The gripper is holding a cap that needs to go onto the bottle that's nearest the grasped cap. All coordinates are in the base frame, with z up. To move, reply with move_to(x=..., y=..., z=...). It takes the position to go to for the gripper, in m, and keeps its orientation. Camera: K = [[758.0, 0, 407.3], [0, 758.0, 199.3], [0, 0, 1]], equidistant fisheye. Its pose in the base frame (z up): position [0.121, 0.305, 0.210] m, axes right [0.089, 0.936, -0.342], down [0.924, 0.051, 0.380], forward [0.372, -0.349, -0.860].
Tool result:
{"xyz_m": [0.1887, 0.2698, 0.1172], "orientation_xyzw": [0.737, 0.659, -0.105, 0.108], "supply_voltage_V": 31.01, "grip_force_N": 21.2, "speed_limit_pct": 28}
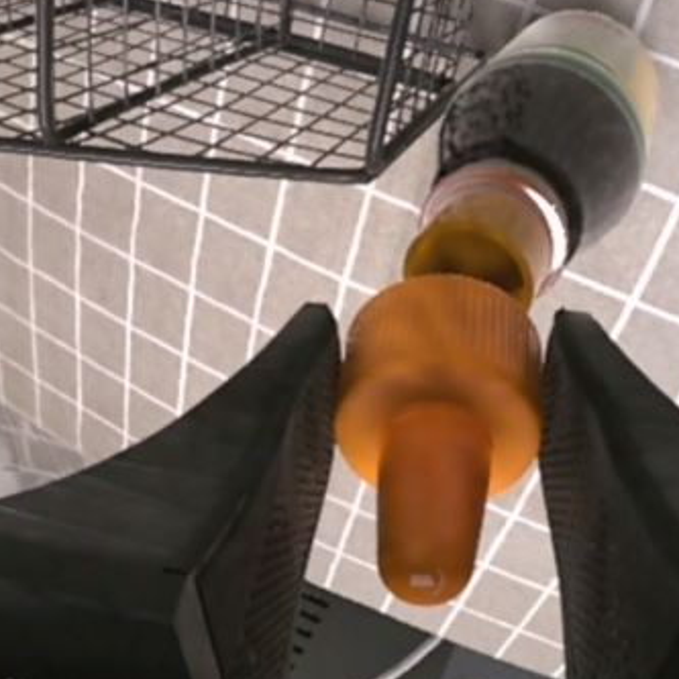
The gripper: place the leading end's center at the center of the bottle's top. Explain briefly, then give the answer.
Now at [0.1887, 0.2698, 0.1172]
Move by [-0.0021, -0.0020, -0.0208]
x: 0.1887 - 0.0021 = 0.1866
y: 0.2698 - 0.0020 = 0.2678
z: 0.1172 - 0.0208 = 0.0964
=> move_to(x=0.1866, y=0.2678, z=0.0964)
